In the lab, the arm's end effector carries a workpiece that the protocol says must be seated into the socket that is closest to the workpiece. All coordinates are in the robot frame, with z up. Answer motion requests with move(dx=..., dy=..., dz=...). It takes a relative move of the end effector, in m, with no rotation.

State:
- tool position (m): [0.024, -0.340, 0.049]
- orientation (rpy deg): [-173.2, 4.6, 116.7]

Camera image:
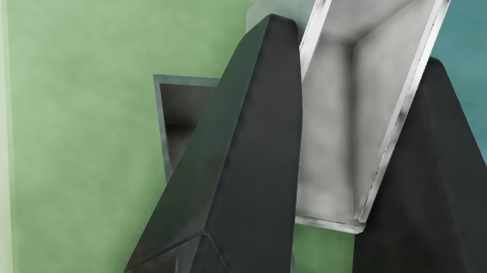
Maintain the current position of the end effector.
move(dx=0.000, dy=0.000, dz=0.000)
